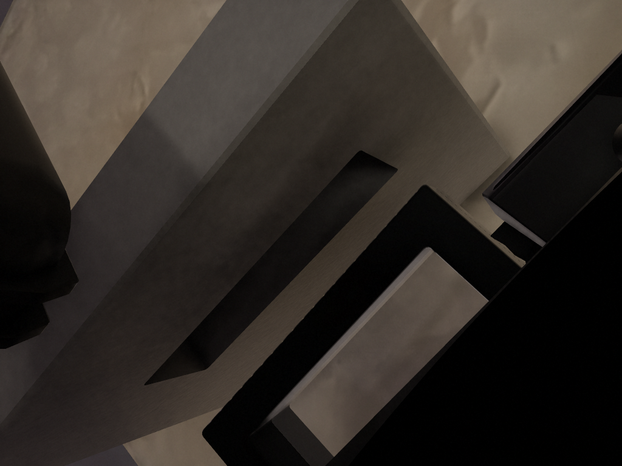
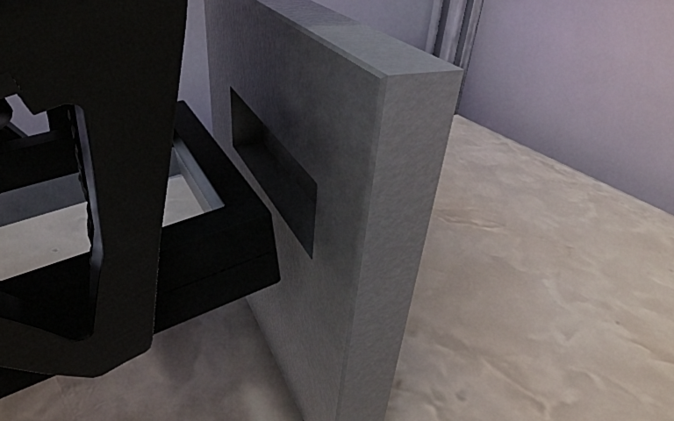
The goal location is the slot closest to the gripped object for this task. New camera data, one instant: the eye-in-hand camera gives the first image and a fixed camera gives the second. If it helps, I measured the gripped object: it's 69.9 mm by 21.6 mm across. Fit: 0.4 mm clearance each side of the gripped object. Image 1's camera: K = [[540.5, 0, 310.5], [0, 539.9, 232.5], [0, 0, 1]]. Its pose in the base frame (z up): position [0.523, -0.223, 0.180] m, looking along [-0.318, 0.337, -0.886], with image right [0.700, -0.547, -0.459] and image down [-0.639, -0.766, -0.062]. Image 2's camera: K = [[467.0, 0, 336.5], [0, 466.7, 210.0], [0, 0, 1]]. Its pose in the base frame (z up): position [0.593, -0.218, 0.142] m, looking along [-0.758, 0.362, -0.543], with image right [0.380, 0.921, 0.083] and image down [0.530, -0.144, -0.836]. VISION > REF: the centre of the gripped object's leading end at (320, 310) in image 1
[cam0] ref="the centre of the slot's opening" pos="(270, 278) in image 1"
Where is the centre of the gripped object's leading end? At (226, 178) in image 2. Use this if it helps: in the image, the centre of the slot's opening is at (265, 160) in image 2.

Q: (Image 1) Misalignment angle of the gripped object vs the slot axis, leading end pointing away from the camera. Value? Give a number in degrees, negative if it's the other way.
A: -6

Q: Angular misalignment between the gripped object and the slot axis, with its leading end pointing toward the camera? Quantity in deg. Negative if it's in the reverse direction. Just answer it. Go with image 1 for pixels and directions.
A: 6
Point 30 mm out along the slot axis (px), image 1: (355, 389)
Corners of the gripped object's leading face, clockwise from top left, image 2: (183, 98), (272, 211), (282, 282), (198, 157)
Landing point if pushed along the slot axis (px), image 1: (285, 265)
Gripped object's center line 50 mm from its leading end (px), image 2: (27, 239)
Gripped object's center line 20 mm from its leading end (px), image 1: (389, 380)

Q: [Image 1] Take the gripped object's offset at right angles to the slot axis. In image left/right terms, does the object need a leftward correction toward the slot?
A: Yes

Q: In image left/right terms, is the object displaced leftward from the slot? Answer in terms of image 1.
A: No
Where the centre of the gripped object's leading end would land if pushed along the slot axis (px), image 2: (270, 171)

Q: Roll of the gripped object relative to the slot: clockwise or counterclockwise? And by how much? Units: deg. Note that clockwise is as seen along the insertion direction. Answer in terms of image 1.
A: Clockwise, 1°
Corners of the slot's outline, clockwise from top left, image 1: (359, 149), (398, 169), (206, 369), (142, 386)
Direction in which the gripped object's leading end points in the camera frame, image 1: [-0.69, -0.68, 0.25]

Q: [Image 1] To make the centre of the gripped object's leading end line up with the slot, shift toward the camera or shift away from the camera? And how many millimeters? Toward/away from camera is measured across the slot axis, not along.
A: 0 mm

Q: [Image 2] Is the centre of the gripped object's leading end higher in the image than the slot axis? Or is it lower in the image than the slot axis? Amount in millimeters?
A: Lower, 3 mm

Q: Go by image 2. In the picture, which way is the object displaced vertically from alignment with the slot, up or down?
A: Down
